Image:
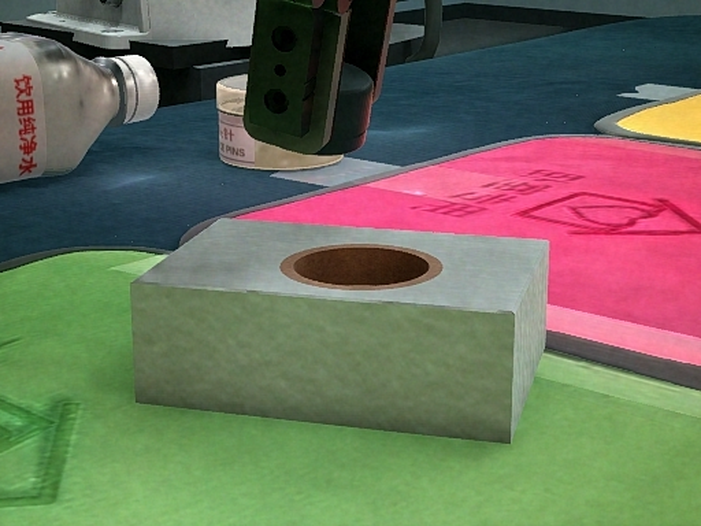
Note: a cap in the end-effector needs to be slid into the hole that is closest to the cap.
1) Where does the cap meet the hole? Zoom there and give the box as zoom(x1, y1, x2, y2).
zoom(100, 0, 460, 360)
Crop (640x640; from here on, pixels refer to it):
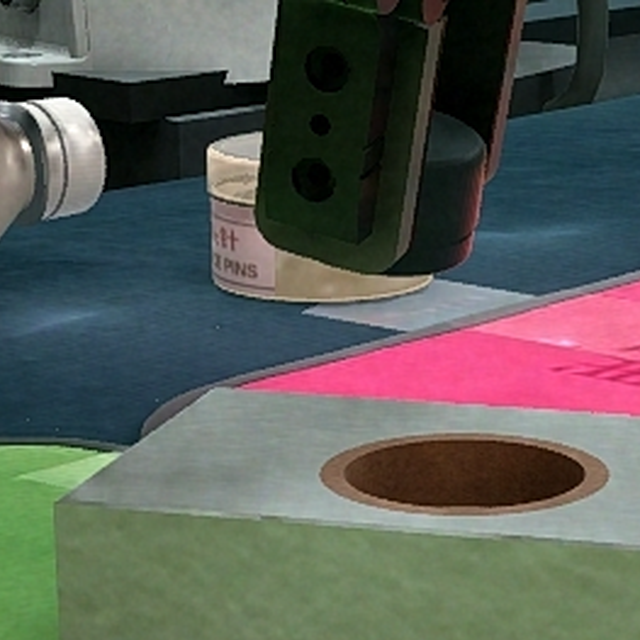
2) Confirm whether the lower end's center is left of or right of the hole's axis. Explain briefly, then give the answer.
Lower end at (373, 240), hole at (464, 472)
Gap along the axis ≈ 30.3 mm
Pushed straight in, it lands at (374, 436)
Its miss has a component of 89.5 px left
Scale that way ≈ 6.72 px/mm
Offset = 89.5 / 6.72 = 13.3 mm
Answer: Left
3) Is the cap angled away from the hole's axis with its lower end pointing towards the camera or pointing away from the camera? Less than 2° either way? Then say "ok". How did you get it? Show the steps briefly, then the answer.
If it were straight, the cap would be seen about 79° from end-on
It's seen about 68° from end-on
Its tail end leans 79 - 68 = 11° towards the camera, so its lower end points away from the camera
Answer: Away
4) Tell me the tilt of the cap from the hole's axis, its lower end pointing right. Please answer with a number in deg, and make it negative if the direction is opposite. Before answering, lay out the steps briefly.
Lower end at (373, 240)
10 mm back along its center line: (382, 177)
If it were straight, that would be at (372, 173)
The difference has a component of 9.9 px right
At about 6.78 px/mm, that's 9.9 / 6.78 = 1.5 mm
Its tail end leans asin(1.5 / 10) = 9° that way, so its lower end points left
Answer: -9
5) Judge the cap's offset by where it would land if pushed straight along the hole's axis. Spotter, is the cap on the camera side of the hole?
No
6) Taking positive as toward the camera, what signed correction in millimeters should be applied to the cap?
+19.5 mm
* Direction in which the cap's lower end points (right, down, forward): [-0.15, 0.88, 0.45]
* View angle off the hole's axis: 74°
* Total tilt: 14°
